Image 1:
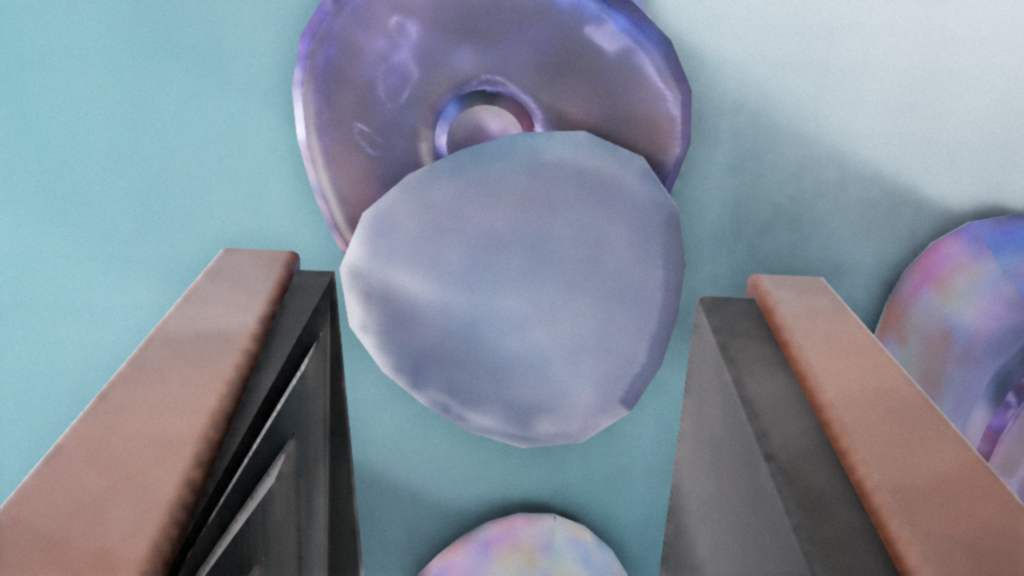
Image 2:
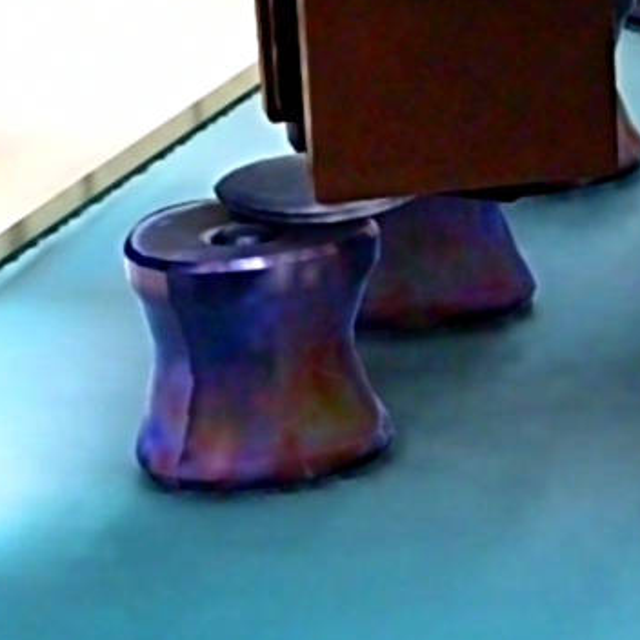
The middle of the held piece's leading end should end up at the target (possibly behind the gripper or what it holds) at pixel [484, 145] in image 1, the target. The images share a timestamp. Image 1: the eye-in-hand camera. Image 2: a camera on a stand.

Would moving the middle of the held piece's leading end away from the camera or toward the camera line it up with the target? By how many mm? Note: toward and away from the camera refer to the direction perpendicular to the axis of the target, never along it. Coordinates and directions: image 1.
toward, 8 mm

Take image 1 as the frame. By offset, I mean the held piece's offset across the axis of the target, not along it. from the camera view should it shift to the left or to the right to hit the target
to the left

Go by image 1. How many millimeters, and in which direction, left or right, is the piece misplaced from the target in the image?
2 mm, right

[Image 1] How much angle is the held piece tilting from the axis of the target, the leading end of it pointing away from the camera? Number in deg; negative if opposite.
1.6

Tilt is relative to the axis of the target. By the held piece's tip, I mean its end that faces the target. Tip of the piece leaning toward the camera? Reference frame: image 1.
No
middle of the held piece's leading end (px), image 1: (521, 288)
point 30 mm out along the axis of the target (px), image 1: (479, 408)
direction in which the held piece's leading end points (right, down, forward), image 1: [-0.02, -0.38, 0.93]
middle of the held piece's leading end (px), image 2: (326, 191)
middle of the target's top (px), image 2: (243, 228)
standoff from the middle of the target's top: 2 mm
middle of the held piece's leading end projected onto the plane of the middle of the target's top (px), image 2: (328, 212)
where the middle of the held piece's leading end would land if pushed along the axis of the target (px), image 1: (520, 275)

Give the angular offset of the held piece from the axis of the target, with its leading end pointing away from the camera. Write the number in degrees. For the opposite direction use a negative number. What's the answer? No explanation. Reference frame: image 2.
0.1

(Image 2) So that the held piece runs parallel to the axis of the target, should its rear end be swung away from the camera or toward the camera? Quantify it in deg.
away, 0.1°
